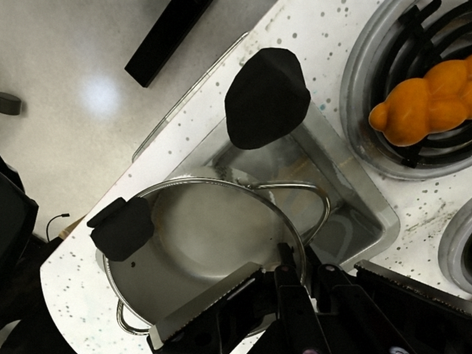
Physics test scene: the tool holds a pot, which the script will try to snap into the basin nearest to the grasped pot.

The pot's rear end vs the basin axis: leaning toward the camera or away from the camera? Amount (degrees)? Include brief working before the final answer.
If it were straight, the pot would be seen about 32° from end-on
It's seen about 31° from end-on
Its rear end leans 32 - 31 = 1° toward the camera, so its leading end points away from the camera
Answer: Toward, 1°

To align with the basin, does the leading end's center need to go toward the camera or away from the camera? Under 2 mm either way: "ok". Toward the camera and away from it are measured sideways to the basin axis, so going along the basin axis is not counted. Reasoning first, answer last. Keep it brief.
Leading end at [218, 227], basin at [240, 248]
Gap along the axis ≈ 2.9 mm
Pushed straight in, it lands at [219, 225]
Its miss has a component of 19.2 px toward the camera
Scale that way ≈ 0.9 px/mm
Offset = 19.2 / 0.9 = 21.3 mm
Answer: Away

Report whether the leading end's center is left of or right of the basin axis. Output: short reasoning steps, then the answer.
Leading end at [218, 227], basin at [240, 248]
Gap along the axis ≈ 2.9 mm
Pushed straight in, it lands at [219, 225]
Its miss has a component of 25.0 px left
Scale that way ≈ 1.07 px/mm
Offset = 25.0 / 1.07 = 23.4 mm
Answer: Left

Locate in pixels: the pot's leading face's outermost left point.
[160, 217]

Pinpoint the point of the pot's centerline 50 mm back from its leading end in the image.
[209, 263]

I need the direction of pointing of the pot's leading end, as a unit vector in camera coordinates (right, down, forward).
[0.01, -0.38, 0.92]

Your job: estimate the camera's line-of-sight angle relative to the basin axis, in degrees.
36°

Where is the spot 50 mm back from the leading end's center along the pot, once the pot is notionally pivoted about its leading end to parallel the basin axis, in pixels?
[208, 264]

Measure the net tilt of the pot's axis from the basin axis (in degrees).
1°
